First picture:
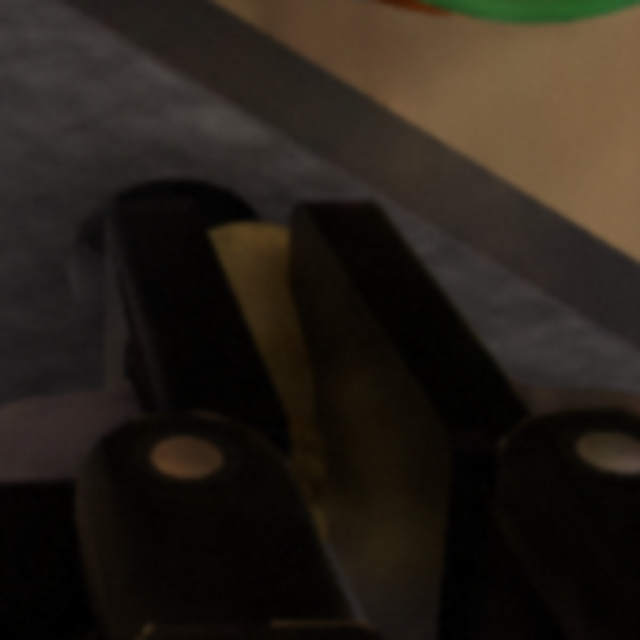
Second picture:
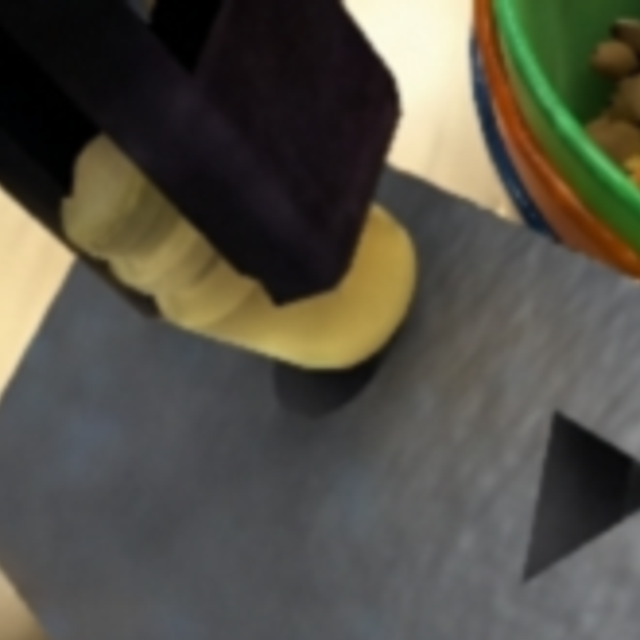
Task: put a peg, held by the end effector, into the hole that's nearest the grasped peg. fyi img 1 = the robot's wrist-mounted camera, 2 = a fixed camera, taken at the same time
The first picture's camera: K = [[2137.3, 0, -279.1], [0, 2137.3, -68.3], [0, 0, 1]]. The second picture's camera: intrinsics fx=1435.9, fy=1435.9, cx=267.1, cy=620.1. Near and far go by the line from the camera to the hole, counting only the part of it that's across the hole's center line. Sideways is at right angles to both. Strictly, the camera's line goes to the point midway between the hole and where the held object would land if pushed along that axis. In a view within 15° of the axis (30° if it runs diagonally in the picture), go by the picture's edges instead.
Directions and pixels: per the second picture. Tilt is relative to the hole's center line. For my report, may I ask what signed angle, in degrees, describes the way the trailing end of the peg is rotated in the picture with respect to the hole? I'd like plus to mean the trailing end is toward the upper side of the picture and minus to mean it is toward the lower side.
-7°

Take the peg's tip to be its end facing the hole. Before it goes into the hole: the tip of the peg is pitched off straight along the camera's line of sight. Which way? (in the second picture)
Away from the lens

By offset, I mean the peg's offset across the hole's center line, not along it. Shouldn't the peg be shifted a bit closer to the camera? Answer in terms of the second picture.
No

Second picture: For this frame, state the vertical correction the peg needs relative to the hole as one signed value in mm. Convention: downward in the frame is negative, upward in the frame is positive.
-3.8 mm

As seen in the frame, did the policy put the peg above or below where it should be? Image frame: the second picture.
Above
